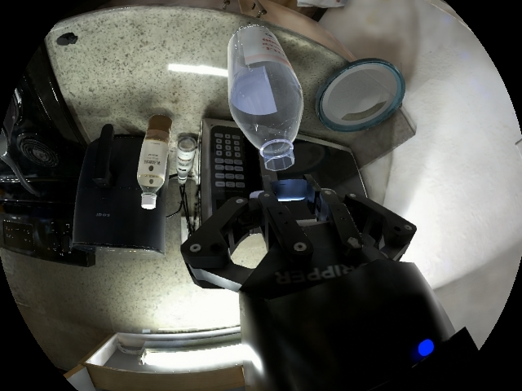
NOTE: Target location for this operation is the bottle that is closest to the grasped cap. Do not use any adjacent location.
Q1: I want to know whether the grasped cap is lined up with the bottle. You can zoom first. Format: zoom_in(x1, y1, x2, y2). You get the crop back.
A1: zoom_in(230, 120, 330, 220)
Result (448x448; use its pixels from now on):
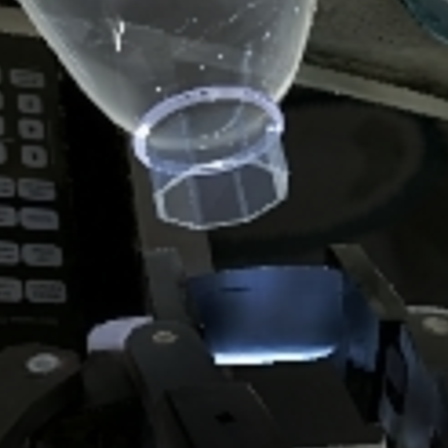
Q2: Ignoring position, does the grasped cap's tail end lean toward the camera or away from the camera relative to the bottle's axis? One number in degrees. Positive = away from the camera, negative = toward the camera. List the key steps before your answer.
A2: Leading end at [258, 277]
10 mm back along its center line: [261, 327]
If it were straight, that would be at [267, 324]
The difference has a component of 4.2 px away from the camera
At about 1.66 px/mm, that's 4.2 / 1.66 = 2.5 mm
Its tail end leans asin(2.5 / 10) = 14° that way, so its leading end points toward the camera
Answer: 14
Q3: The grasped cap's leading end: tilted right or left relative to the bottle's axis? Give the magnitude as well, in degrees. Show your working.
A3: Leading end at [258, 277]
10 mm back along its center line: [261, 327]
If it were straight, that would be at [267, 324]
The difference has a component of 6.4 px left
At about 5.12 px/mm, that's 6.4 / 5.12 = 1.2 mm
Its tail end leans asin(1.2 / 10) = 7° that way, so its leading end points right
Answer: 7 deg right
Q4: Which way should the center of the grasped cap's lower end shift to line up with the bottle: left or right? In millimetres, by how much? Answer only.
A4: 3.8 mm left
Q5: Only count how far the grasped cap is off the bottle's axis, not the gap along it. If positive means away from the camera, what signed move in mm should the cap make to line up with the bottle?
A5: -11.7 mm
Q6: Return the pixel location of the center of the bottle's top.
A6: [222, 196]
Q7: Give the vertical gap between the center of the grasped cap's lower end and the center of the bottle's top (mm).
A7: 13.0
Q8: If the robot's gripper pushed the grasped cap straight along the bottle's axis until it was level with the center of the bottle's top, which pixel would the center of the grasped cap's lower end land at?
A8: [246, 219]
